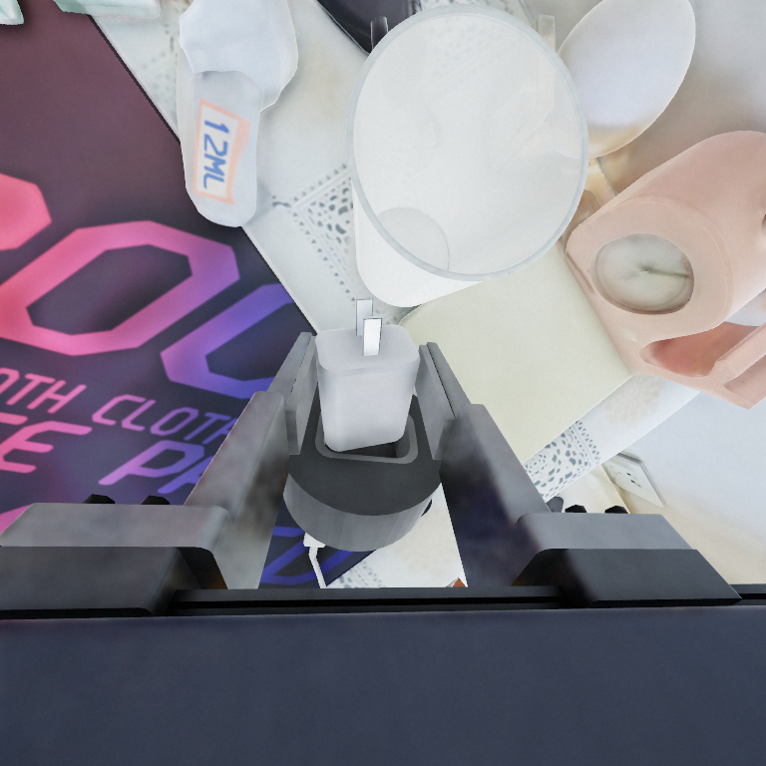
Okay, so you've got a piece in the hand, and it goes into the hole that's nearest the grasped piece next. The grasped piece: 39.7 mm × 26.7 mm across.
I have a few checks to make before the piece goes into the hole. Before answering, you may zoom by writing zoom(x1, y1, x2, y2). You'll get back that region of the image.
zoom(240, 240, 490, 490)
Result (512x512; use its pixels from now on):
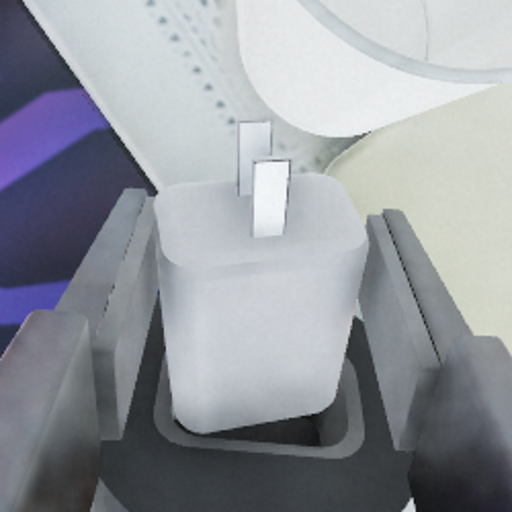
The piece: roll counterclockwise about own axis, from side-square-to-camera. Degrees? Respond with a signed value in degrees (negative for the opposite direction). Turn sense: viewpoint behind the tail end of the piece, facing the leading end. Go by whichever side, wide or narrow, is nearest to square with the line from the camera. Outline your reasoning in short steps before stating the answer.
Across its leading end, its midline runs from (174, 395) to (323, 371)
Square to the camera, that would run from (174, 380) to (326, 386)
So it's rolled about 14° counterclockwise
Answer: 14
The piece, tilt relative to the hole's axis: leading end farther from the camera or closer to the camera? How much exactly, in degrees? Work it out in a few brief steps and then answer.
If it were straight, the piece would be seen about 41° from end-on
It's seen about 36° from end-on
Its tail end leans 41 - 36 = 5° closer to the camera, so its leading end points farther from the camera
Answer: farther, 5°
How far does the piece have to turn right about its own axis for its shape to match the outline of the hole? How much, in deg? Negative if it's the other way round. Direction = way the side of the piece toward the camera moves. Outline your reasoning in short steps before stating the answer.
Across its leading end, its midline runs from (174, 395) to (323, 371)
Matched to the hole, that would run from (174, 380) to (326, 385)
So it's rolled about 13° right
Answer: -13
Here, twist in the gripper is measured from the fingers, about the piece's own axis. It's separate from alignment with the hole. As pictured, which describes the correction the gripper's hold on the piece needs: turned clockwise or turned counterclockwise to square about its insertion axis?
It needs to be turned clockwise.
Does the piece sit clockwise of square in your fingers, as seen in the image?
No
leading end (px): (251, 383)
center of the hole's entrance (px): (262, 391)
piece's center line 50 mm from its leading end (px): (259, 229)
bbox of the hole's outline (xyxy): [167, 338, 352, 450]
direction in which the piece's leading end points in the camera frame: [-0.08, 0.70, 0.71]
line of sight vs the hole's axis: 41°
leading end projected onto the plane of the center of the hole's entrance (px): (249, 391)
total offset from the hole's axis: 3.4 mm
